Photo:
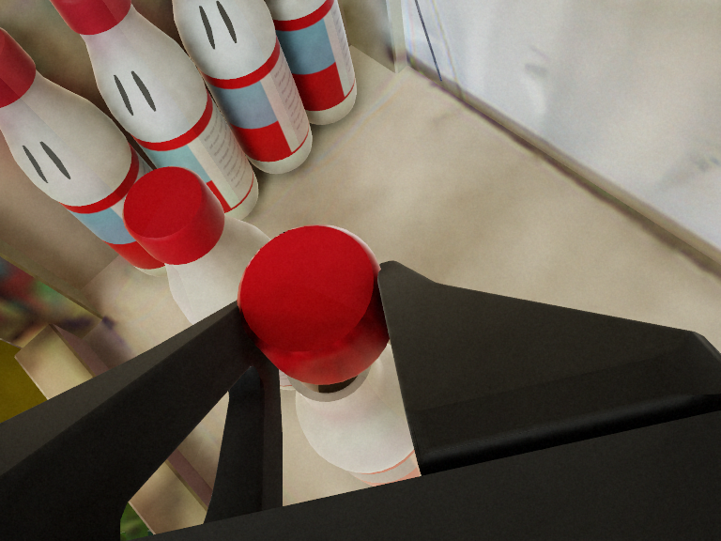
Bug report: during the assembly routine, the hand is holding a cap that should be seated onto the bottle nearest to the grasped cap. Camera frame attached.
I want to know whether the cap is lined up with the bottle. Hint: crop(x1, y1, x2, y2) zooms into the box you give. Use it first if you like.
crop(230, 250, 510, 530)
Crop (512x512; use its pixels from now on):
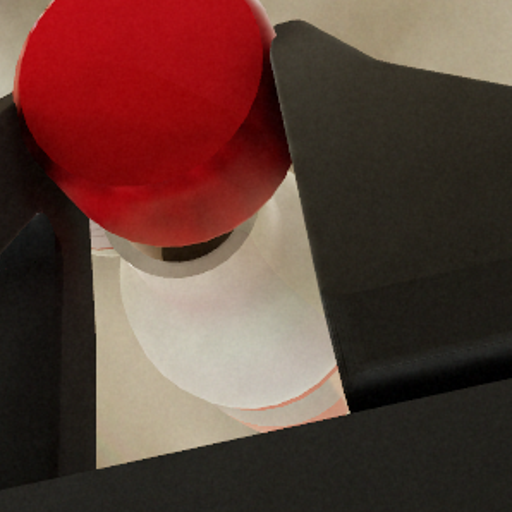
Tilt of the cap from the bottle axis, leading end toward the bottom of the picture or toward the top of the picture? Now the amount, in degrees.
Down, 2 deg
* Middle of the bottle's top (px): (179, 195)
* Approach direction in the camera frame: [0.15, 0.39, 0.91]
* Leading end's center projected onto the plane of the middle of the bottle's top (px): (228, 209)
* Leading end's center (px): (176, 123)
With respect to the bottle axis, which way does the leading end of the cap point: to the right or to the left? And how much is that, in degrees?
Right, 2 deg
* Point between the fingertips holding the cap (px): (177, 107)
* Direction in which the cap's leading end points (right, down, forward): [0.19, 0.42, 0.89]
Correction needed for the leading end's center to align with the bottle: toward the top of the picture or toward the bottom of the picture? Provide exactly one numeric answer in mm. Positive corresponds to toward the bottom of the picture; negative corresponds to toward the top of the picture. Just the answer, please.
-2.1
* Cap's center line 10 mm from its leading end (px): (151, 85)
